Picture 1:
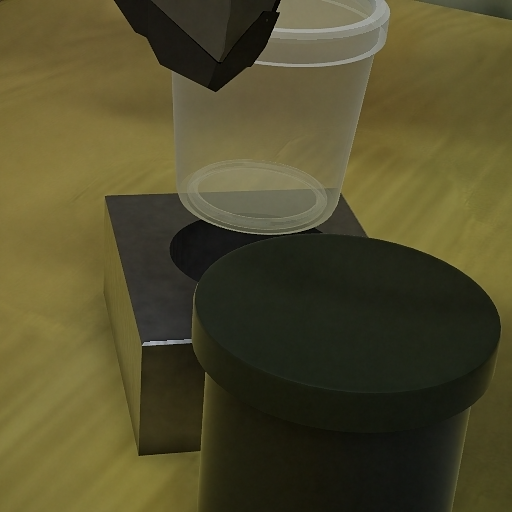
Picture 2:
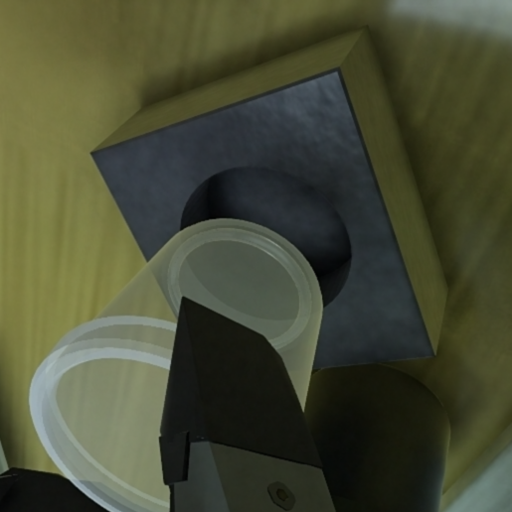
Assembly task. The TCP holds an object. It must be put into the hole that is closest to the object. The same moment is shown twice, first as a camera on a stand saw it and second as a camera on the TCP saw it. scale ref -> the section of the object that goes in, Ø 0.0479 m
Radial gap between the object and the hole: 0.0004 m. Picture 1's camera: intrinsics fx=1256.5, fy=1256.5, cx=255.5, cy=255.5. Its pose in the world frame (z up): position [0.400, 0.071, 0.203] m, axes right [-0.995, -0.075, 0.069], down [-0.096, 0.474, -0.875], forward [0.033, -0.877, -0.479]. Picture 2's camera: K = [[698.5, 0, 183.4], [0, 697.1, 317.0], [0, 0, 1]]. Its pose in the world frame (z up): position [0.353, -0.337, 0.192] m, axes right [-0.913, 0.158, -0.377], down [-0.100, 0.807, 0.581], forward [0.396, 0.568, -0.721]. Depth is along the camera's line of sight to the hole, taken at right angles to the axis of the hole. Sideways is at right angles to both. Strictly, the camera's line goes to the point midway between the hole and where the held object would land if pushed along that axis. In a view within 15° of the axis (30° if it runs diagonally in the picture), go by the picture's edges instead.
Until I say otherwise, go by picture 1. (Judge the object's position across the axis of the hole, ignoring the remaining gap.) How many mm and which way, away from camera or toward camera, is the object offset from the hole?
2.1 mm toward the camera.
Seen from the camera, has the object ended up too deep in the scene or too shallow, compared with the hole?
Too shallow
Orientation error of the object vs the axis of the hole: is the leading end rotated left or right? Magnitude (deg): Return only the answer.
1.2° left
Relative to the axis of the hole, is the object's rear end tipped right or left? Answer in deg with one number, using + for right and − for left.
+1.2
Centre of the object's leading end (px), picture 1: (256, 199)
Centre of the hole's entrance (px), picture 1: (256, 252)
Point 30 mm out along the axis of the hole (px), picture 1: (263, 155)
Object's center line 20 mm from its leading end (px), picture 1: (263, 132)
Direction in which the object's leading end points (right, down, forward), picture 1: [-0.09, 0.87, 0.49]
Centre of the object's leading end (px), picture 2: (239, 289)
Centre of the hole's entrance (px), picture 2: (262, 248)
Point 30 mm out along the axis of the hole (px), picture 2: (225, 311)
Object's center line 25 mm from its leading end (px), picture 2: (207, 350)
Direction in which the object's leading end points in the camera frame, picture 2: [0.35, -0.60, 0.72]
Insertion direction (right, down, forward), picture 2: [0.38, -0.58, 0.72]
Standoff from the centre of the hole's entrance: 0.0176 m
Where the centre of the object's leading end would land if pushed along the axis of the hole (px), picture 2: (259, 254)
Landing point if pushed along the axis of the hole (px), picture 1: (252, 255)
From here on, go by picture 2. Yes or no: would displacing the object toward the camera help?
Yes
